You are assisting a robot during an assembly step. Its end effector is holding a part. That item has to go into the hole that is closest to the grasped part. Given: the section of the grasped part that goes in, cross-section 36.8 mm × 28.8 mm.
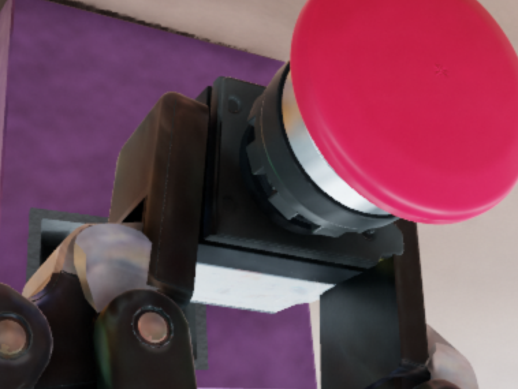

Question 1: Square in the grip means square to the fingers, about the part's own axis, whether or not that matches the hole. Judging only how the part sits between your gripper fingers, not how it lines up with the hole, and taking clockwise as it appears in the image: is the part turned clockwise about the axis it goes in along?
No
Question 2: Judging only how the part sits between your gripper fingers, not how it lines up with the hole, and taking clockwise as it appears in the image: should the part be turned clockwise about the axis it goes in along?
Yes
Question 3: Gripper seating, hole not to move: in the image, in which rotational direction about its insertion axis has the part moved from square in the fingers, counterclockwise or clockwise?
Counterclockwise
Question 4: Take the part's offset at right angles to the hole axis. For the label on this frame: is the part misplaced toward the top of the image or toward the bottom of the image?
Top
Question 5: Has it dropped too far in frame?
No
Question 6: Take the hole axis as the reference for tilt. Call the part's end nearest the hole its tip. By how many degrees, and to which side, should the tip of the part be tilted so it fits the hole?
4° to the left
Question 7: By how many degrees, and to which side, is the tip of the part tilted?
4° to the right
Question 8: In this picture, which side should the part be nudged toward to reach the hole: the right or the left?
It should be nudged toward the left.
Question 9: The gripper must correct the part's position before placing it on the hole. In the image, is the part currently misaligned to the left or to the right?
To the right
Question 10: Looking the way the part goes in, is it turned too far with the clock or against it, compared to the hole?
With it
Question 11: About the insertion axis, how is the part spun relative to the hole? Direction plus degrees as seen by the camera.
CW 5°
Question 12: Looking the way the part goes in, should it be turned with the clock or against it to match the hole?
Against it
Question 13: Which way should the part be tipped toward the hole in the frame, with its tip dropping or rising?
dropping
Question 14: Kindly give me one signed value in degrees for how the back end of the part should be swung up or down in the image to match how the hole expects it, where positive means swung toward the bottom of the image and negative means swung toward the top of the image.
-4°
